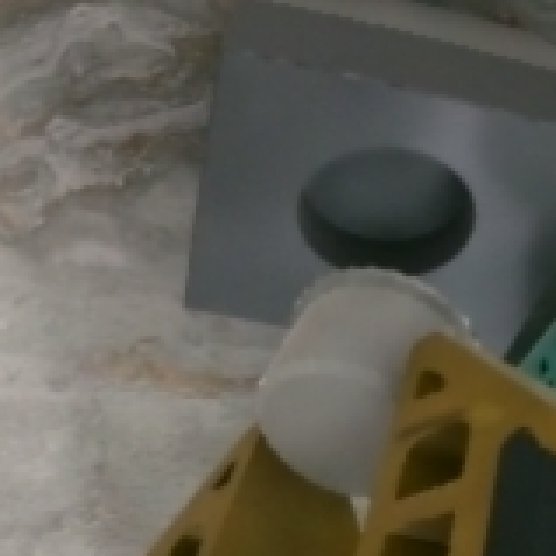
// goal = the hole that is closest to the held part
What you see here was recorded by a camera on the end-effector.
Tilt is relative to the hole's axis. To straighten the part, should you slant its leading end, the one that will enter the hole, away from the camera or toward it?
toward
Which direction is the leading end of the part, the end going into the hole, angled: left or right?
right
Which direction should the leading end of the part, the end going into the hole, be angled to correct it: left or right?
left
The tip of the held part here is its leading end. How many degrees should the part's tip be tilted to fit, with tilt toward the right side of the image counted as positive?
-15°
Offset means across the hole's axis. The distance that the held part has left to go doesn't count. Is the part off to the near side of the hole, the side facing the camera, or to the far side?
near
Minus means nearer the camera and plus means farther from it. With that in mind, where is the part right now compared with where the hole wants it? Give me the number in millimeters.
-7 mm
